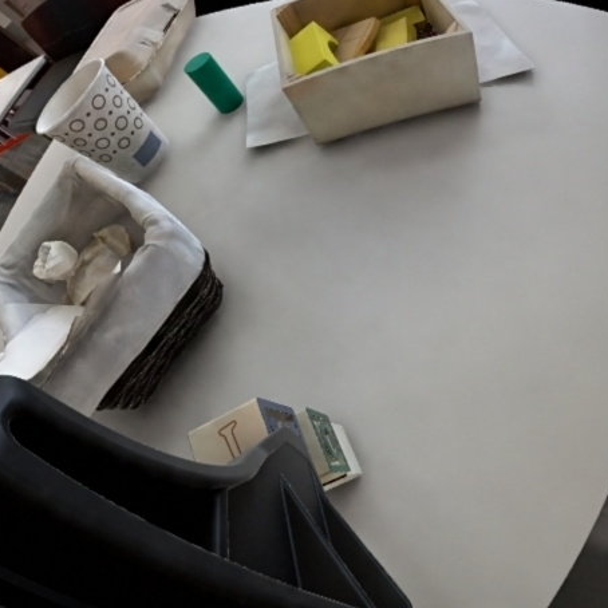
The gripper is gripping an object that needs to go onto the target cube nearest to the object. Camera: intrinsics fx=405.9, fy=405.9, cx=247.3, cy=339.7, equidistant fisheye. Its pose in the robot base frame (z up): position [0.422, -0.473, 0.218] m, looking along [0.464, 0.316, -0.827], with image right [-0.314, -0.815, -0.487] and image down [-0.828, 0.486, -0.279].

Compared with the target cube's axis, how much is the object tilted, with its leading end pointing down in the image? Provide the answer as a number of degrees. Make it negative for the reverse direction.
-0.7
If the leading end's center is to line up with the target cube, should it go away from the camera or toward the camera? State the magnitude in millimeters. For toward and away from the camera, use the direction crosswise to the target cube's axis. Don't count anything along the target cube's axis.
1.2 mm toward
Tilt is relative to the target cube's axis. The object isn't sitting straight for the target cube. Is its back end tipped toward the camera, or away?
Away
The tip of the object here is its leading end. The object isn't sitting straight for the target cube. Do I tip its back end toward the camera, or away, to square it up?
Toward
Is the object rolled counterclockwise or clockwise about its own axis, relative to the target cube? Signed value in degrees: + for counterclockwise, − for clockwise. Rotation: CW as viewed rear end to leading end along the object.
-0.6
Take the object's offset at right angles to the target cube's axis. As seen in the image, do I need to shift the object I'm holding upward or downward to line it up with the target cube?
upward
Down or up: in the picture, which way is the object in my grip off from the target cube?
down
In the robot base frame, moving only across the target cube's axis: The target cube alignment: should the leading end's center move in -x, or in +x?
+x
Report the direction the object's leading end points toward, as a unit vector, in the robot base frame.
[0.00, -0.04, -1.00]
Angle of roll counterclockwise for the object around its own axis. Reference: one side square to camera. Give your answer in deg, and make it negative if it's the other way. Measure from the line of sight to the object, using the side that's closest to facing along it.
23.6
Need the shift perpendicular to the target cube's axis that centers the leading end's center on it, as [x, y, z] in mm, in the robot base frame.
[1.4, -2.0, 0.0]
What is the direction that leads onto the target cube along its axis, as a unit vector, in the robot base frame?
[0.00, 0.00, -1.00]
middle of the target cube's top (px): (286, 453)
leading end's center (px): (272, 457)
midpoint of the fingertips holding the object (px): (252, 454)
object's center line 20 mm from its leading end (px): (246, 456)
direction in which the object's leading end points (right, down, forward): [0.52, 0.26, 0.81]
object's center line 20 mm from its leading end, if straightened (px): (248, 456)
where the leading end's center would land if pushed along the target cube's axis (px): (283, 458)
